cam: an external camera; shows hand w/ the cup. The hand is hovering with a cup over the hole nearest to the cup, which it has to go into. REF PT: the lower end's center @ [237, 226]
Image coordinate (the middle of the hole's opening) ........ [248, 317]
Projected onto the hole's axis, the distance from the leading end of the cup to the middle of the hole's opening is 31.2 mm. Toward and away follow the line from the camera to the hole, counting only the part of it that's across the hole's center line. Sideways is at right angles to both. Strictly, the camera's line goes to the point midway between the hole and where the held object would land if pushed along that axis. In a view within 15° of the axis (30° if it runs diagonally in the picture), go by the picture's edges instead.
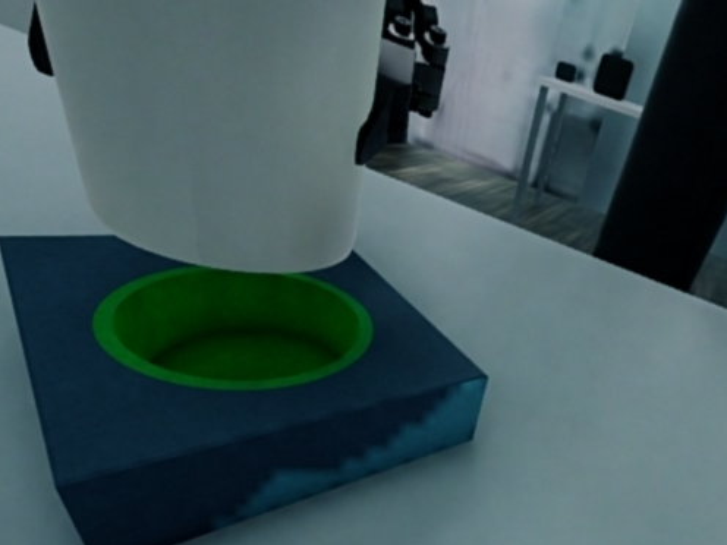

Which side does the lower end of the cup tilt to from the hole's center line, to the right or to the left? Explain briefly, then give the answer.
Lower end at [237, 226]
50 mm back along its center line: [229, 52]
If it were straight, that would be at [217, 49]
The difference has a component of 12.1 px to the right
At about 4.26 px/mm, that's 12.1 / 4.26 = 2.8 mm
Its back end leans asin(2.8 / 50) = 3° that way, so its lower end points to the left
Answer: Left
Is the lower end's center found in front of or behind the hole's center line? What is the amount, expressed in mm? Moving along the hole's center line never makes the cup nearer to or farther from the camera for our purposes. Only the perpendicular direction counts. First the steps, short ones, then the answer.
Lower end at [237, 226], hole at [248, 317]
Gap along the axis ≈ 31.2 mm
Pushed straight in, it lands at [246, 307]
Its miss has a component of 10.0 px away from the viewer
Scale that way ≈ 1.34 px/mm
Offset = 10.0 / 1.34 = 7.5 mm
Answer: 7.5 mm behind
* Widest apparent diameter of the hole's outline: 247 px
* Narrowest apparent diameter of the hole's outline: 110 px
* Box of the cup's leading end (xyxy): [94, 185, 351, 276]
